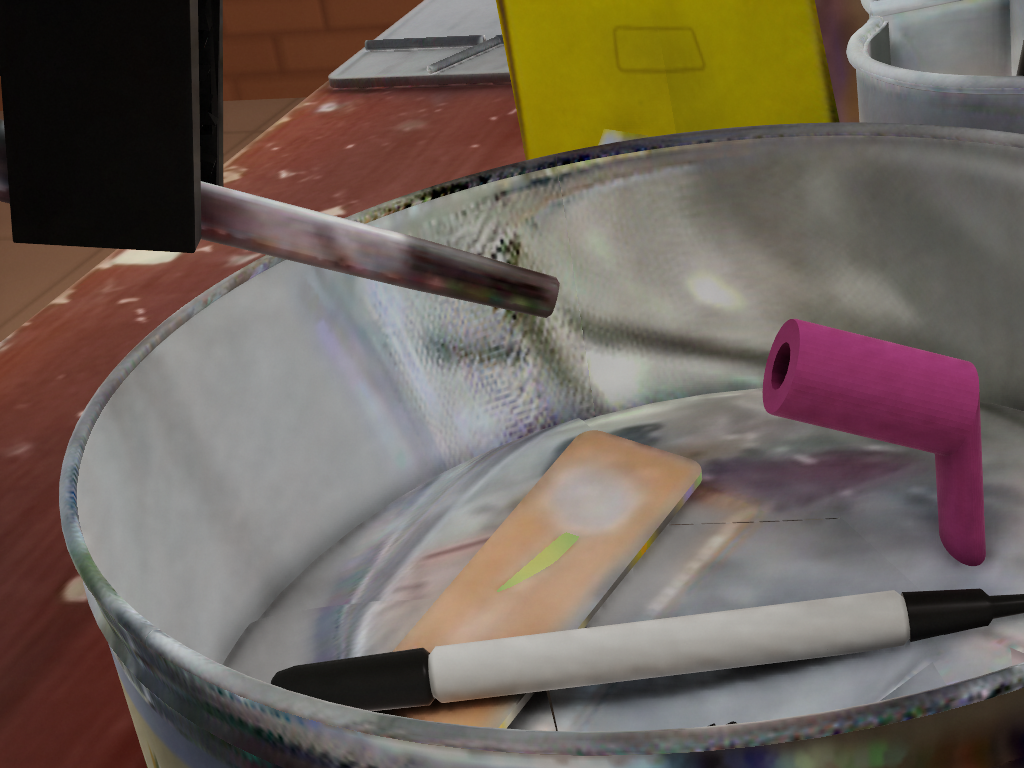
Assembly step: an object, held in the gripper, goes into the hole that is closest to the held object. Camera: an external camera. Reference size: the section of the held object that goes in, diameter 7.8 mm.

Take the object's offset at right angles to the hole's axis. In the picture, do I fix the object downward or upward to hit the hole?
Fix it downward in the picture.

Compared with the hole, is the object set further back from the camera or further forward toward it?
Further back

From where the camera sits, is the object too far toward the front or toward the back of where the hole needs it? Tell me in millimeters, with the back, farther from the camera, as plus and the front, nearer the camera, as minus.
+2 mm

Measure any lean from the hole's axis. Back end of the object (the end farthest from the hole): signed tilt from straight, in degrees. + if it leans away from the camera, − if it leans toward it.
3°
